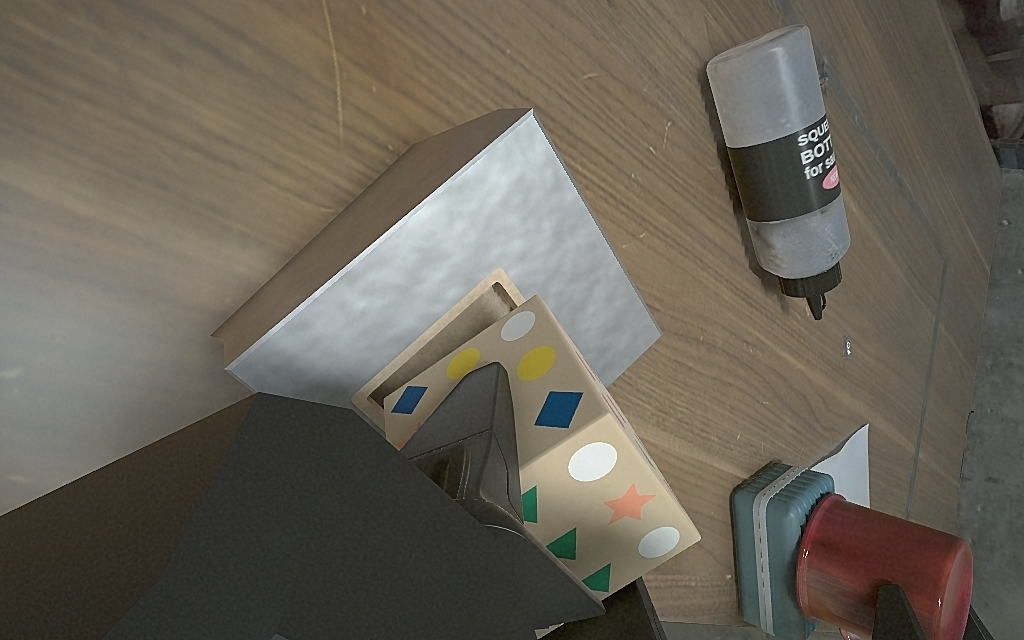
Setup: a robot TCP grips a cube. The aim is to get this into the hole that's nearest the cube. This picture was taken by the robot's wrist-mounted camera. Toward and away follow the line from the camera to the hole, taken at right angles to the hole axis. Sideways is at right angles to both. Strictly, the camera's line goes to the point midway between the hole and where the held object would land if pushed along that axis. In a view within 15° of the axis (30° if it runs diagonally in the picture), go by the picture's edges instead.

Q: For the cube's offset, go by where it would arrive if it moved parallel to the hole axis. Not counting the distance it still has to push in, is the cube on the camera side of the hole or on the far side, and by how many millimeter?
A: On the camera side, 4.3 mm.
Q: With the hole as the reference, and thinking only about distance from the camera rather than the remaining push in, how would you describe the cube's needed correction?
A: Further from the camera
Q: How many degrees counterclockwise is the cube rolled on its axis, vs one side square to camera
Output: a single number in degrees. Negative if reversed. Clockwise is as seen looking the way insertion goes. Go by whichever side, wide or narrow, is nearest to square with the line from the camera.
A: 16
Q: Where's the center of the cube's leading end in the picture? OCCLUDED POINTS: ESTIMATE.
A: (508, 402)
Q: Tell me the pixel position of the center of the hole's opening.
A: (481, 392)
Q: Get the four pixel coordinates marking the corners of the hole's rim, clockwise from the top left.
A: (364, 398), (497, 279), (578, 387), (466, 492)
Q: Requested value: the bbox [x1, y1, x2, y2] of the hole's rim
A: [364, 279, 578, 492]
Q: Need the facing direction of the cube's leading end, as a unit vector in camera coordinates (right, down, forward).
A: [-0.23, -0.48, 0.84]
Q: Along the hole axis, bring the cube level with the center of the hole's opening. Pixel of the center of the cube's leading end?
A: (482, 376)
